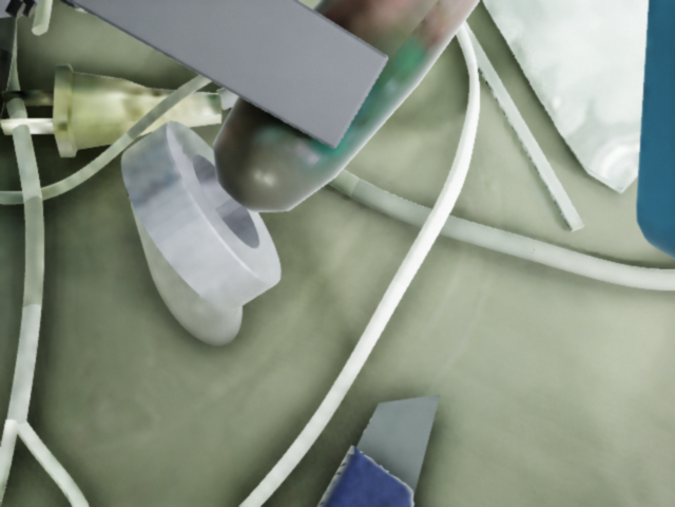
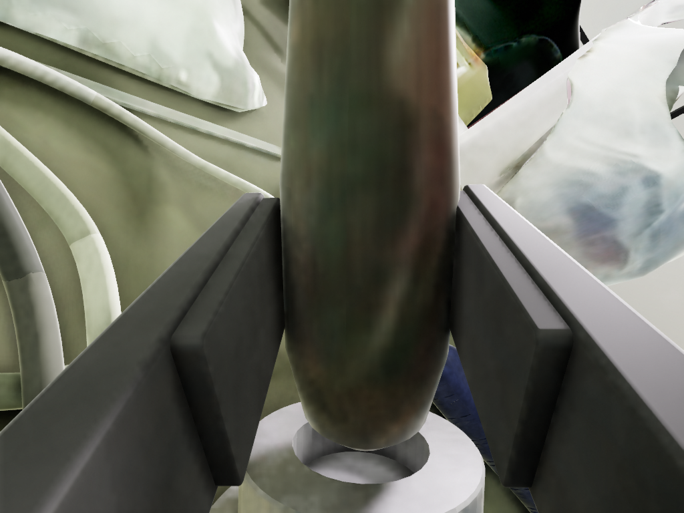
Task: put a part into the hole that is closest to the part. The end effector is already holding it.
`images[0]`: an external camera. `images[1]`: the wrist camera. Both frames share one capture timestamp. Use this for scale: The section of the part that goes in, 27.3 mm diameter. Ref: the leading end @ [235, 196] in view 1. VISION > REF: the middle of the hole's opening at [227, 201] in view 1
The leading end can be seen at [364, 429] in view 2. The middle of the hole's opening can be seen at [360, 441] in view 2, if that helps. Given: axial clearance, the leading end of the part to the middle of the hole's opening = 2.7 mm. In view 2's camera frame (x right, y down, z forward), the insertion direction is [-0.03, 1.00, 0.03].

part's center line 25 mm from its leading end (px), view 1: [297, 125]
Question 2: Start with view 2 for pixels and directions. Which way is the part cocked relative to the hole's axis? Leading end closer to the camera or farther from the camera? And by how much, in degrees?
15° farther
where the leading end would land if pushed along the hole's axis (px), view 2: [363, 442]
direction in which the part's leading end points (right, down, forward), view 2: [0.00, 0.96, 0.28]
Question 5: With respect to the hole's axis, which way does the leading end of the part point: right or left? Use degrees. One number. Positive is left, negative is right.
-1
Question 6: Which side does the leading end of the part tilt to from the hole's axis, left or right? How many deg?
1° right
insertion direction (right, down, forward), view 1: [-0.84, 0.53, 0.16]
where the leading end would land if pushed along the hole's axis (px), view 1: [226, 201]
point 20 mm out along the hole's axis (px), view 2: [363, 350]
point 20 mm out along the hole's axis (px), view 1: [289, 160]
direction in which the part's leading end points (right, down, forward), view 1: [-0.67, 0.71, 0.22]
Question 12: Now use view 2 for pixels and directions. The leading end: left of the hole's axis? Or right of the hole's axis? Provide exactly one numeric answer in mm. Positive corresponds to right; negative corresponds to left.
0.7
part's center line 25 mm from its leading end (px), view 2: [366, 325]
